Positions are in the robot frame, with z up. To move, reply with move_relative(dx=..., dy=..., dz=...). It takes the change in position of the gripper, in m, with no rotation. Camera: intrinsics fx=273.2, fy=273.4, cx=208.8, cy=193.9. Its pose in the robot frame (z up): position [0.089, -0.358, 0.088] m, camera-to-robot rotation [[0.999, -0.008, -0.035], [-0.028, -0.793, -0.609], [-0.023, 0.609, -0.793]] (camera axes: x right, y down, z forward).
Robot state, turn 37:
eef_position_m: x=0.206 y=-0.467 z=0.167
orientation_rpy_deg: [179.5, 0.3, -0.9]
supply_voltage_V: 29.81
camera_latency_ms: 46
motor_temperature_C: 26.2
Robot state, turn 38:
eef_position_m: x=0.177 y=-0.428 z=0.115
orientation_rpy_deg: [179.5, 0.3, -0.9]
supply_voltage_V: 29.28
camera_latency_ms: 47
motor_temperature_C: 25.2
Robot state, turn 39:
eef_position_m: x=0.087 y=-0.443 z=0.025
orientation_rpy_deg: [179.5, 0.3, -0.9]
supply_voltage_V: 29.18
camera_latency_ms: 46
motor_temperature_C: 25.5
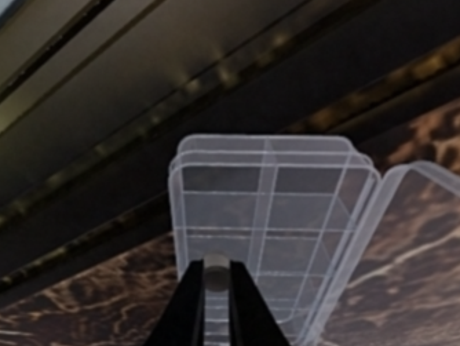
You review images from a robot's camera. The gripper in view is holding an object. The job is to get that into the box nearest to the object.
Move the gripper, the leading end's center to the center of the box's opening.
move_relative(dx=0.001, dy=0.008, dz=-0.003)
